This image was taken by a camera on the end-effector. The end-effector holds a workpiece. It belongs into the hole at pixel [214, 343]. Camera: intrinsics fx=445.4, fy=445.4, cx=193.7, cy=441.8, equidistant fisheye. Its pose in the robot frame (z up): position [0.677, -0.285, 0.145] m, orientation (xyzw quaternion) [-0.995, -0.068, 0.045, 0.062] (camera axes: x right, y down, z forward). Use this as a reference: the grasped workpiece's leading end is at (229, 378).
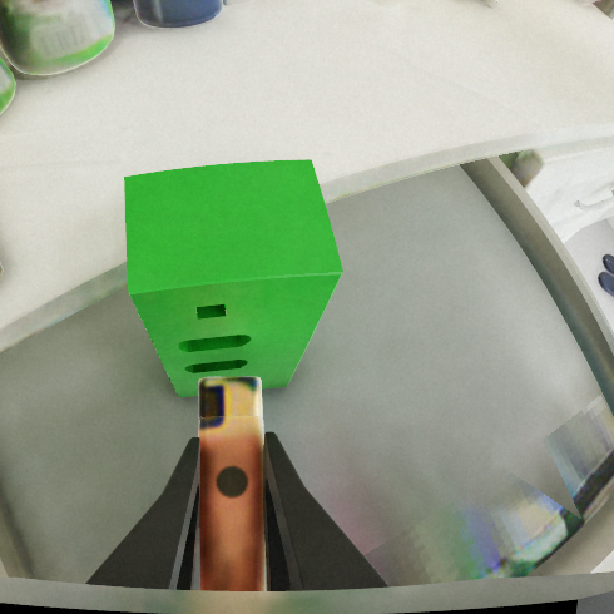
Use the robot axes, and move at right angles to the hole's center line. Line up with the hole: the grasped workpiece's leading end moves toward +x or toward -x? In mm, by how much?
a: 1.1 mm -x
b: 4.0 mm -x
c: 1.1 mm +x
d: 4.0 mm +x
b
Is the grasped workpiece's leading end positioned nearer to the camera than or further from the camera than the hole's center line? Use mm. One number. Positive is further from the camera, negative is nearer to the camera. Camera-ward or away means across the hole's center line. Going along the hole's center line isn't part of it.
12.4
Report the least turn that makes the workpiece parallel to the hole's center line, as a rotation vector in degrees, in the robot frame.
[-1, 0, 5]
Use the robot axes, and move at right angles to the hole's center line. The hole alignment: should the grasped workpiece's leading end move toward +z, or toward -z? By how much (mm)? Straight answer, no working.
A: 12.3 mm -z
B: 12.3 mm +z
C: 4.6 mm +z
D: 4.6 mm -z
B
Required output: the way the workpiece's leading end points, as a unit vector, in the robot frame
[-0.15, 0.99, 0.02]
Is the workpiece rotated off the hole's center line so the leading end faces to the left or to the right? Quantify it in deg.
right, 5°
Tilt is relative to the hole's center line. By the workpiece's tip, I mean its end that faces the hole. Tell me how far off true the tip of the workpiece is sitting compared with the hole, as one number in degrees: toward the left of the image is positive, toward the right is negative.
-5°
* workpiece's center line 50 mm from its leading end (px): (232, 521)
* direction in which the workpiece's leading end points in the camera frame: [-0.01, -0.99, 0.11]
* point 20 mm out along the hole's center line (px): (220, 401)
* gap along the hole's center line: 9.4 mm
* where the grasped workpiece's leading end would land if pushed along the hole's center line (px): (226, 354)
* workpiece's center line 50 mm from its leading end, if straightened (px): (244, 520)
